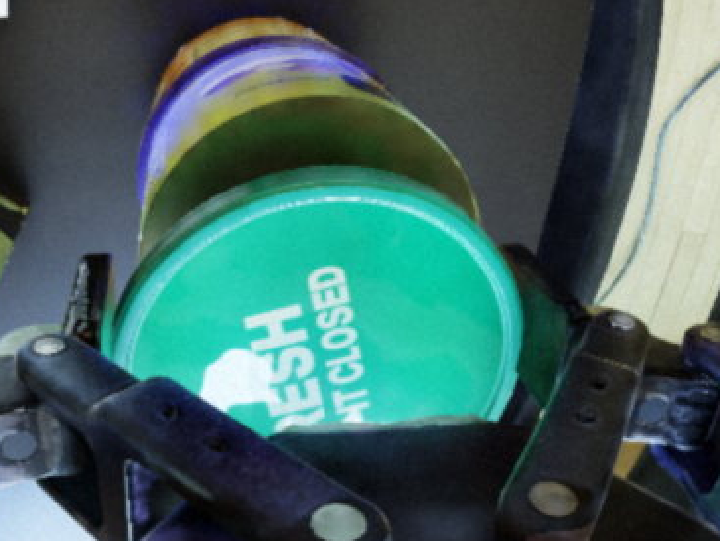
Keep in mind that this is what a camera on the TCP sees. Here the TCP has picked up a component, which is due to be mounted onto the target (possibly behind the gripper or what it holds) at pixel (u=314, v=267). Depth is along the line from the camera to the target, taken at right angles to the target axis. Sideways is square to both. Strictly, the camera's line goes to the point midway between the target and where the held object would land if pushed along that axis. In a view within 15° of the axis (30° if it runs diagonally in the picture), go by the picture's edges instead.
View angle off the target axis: 29°
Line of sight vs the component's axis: 36°
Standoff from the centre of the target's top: 27.1 mm
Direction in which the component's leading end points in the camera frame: [0.00, -0.43, 0.90]
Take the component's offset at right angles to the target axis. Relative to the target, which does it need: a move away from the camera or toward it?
toward
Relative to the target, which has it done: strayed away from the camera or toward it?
away
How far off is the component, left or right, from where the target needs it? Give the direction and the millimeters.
5.6 mm left
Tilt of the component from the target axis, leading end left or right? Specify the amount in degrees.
0°
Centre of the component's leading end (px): (318, 364)
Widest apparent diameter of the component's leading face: 412 px
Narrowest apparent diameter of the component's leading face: 338 px
